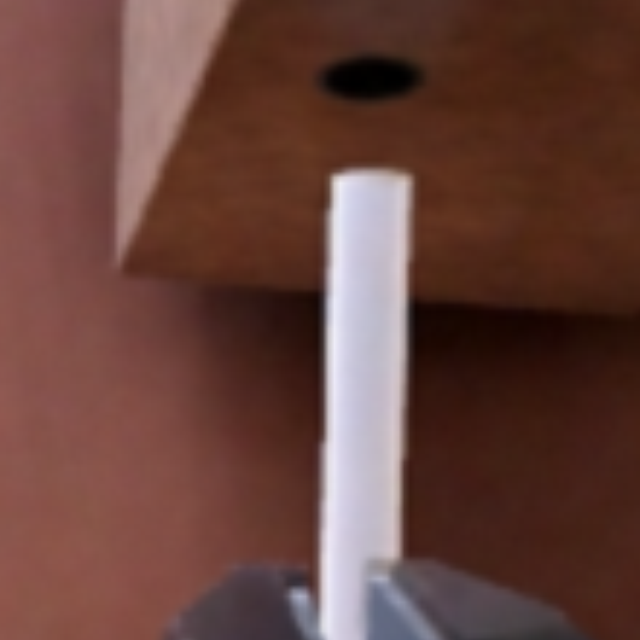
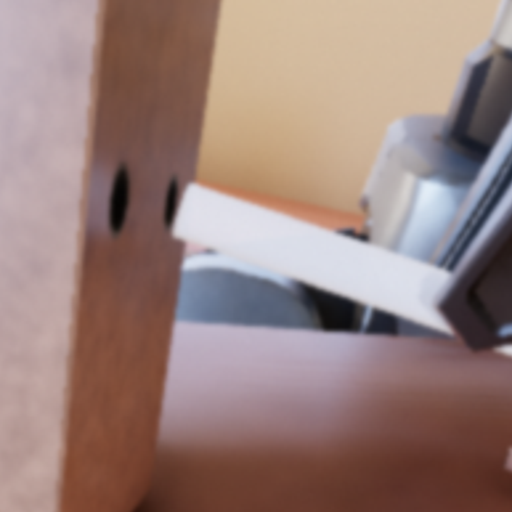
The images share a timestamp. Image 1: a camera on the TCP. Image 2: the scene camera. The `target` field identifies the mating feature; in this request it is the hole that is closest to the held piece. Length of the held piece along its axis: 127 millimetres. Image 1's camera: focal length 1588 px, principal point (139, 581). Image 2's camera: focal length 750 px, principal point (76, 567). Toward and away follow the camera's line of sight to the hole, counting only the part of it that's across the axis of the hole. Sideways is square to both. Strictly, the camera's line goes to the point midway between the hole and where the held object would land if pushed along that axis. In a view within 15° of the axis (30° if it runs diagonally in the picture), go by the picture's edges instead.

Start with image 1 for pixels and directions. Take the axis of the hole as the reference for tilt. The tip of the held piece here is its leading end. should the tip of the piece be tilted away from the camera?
yes
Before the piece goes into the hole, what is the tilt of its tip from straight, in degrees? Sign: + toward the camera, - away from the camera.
+12°
